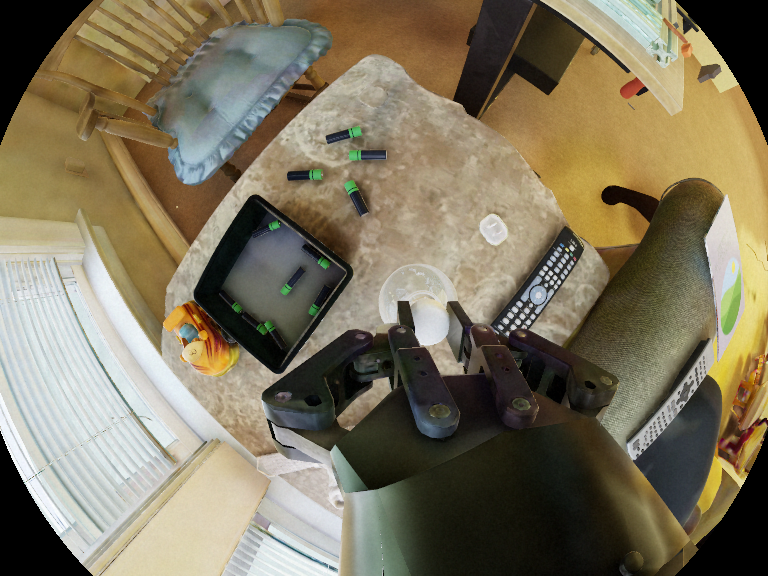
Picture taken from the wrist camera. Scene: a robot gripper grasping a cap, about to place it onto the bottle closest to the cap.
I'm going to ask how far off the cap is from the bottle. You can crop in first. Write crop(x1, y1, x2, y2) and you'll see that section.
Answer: crop(380, 270, 480, 370)
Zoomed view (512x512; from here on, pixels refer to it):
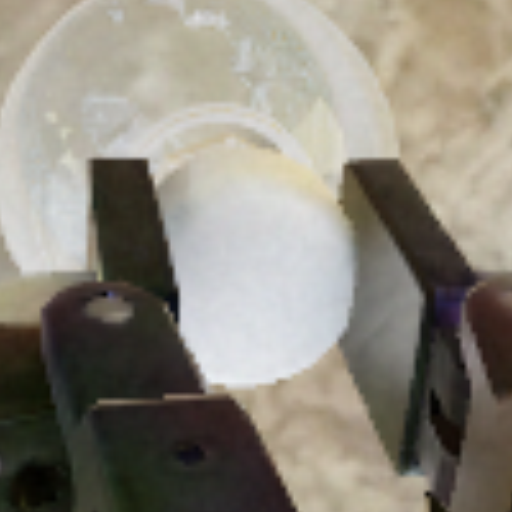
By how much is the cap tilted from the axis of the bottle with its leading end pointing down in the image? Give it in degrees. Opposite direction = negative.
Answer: -11
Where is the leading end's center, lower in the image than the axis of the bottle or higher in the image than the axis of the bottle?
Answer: lower
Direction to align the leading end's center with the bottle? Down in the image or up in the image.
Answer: up
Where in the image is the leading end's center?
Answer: (237, 253)
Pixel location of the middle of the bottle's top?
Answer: (227, 226)
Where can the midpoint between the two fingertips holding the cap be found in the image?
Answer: (237, 233)
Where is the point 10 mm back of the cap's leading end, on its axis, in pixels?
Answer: (251, 284)
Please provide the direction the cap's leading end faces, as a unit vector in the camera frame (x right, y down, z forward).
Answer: [-0.02, -0.26, 0.97]
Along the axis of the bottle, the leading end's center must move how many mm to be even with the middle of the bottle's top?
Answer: Can't tell exactly from nearly end-on: probably 0 to 11 mm. A side view would settle it.
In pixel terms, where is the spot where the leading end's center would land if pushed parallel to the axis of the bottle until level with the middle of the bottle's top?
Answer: (233, 244)
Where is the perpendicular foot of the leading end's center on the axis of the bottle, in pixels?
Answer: (232, 234)
